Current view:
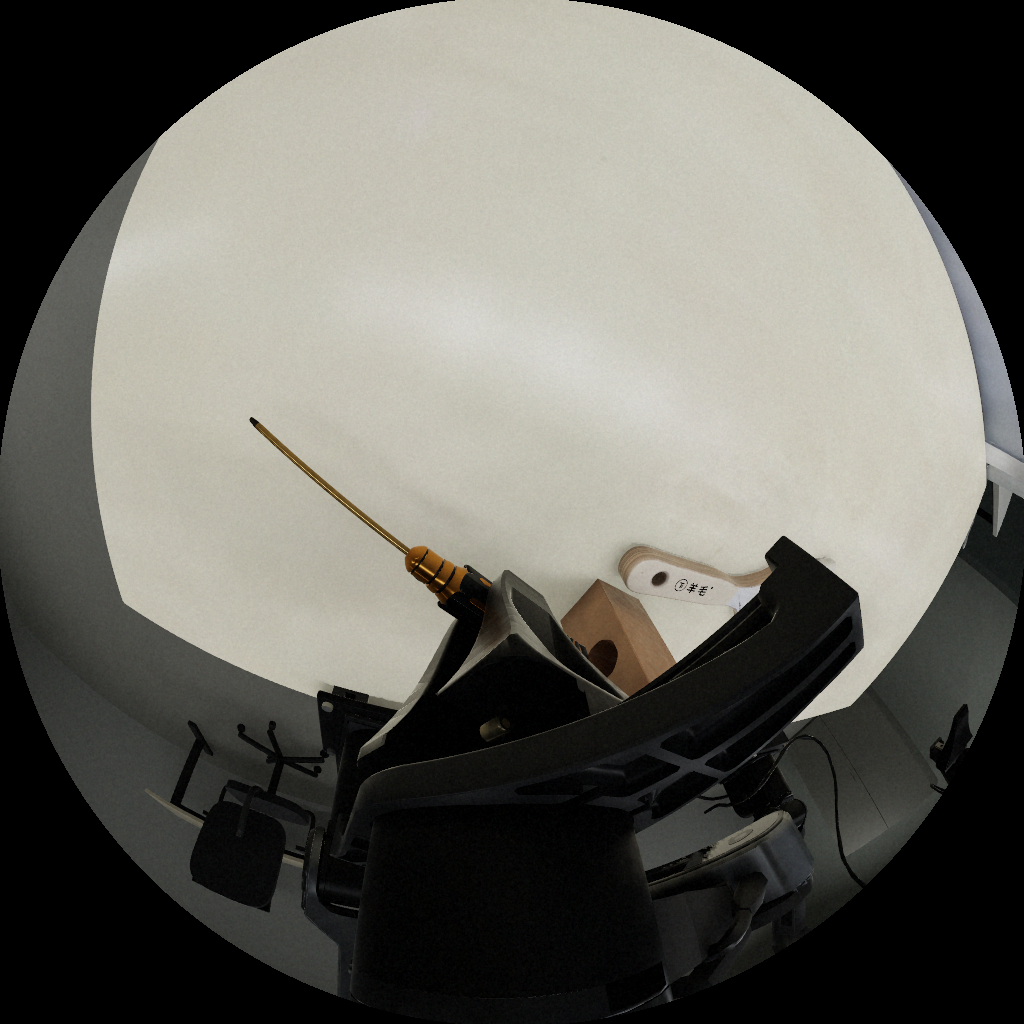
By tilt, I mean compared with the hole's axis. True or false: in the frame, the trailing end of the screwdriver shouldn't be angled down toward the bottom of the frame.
False
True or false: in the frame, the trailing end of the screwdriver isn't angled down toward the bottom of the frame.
True
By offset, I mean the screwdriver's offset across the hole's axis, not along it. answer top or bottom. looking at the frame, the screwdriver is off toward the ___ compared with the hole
bottom
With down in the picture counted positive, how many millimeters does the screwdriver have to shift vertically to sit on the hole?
-6.3 mm
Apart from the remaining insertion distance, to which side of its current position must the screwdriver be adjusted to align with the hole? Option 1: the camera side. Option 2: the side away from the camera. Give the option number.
2
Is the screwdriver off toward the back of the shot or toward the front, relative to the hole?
Toward the front
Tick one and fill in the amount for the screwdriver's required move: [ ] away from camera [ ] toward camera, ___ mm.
Away from camera, 15.7 mm
